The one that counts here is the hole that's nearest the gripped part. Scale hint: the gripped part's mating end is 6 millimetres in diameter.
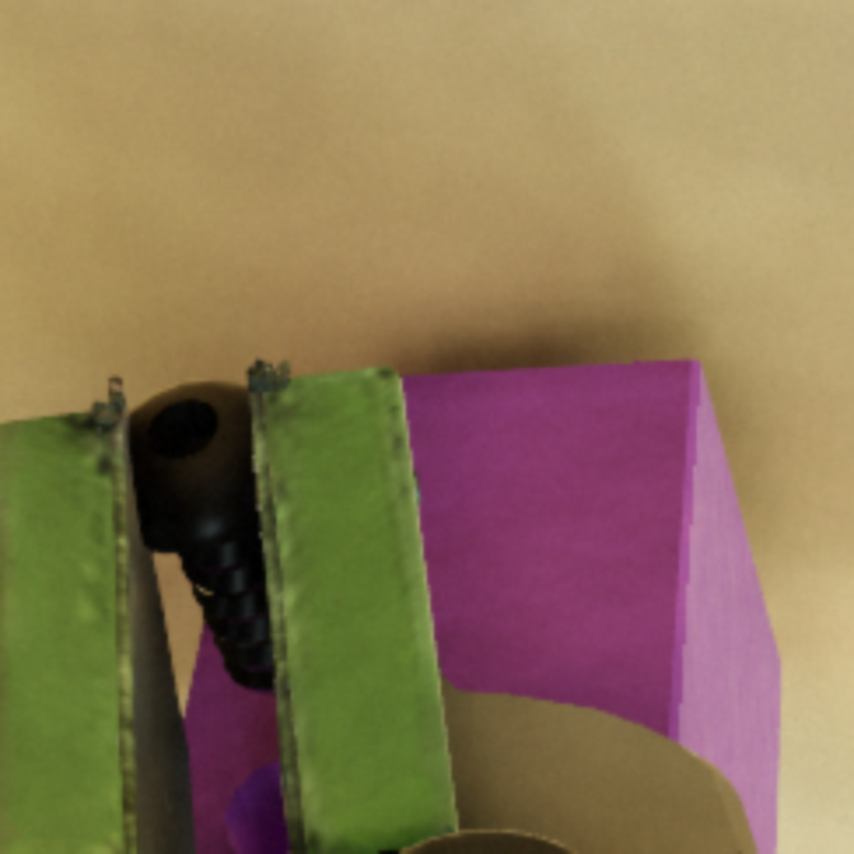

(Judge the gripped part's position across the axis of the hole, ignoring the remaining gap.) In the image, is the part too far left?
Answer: No
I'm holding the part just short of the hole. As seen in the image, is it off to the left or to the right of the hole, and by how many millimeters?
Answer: To the right, 3 mm
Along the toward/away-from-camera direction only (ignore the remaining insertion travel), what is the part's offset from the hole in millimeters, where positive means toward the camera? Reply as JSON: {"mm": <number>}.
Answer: {"mm": -5}
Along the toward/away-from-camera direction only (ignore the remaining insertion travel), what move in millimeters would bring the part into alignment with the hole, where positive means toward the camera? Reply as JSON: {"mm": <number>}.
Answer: {"mm": 5}
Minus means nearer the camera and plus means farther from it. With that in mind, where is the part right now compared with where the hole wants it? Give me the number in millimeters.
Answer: +5 mm
